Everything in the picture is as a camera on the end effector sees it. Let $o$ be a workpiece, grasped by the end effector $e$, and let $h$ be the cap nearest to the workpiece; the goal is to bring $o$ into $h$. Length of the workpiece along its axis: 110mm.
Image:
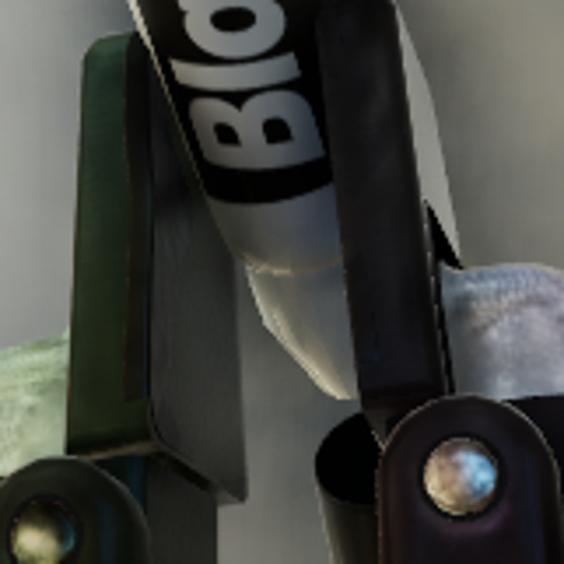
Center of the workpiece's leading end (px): (357, 370)
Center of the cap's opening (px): (384, 453)
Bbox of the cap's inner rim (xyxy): [316, 404, 453, 505]
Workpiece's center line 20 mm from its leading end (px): (306, 212)
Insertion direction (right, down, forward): [0.24, 0.88, 0.41]
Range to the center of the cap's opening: 16.2 cm
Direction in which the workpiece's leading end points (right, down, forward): [0.26, 0.85, 0.45]
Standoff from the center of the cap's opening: 11.3 mm
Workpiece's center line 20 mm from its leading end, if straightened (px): (310, 205)
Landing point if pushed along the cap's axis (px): (381, 455)
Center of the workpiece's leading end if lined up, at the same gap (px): (360, 368)
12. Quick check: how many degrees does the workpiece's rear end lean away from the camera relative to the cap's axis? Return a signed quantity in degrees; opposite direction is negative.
-2.7
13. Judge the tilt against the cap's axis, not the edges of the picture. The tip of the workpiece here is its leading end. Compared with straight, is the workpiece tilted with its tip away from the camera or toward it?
It's tilted with its tip away from the camera.
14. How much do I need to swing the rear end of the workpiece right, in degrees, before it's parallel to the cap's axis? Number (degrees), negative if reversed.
1.6
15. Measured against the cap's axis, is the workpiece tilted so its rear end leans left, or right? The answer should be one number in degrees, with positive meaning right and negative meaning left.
-1.6
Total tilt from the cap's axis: 3.1 degrees
